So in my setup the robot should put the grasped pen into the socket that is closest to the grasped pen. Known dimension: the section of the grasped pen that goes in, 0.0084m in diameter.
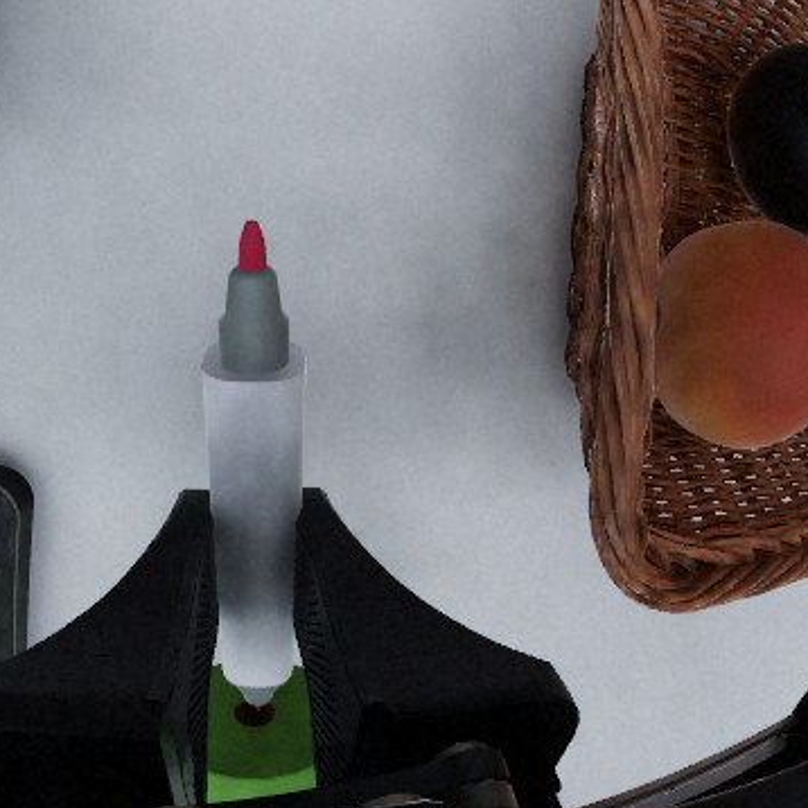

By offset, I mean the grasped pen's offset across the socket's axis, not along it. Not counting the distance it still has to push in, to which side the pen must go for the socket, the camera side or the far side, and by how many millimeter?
To the far side, 4.1 mm.
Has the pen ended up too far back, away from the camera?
No
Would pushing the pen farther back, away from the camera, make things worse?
No
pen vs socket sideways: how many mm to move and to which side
0.9 mm, left
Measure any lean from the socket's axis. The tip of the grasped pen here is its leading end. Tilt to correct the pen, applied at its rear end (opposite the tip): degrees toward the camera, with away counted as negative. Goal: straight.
-16°
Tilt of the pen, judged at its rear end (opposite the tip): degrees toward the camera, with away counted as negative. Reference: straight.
16°
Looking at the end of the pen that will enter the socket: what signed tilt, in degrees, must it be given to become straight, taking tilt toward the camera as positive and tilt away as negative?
16°
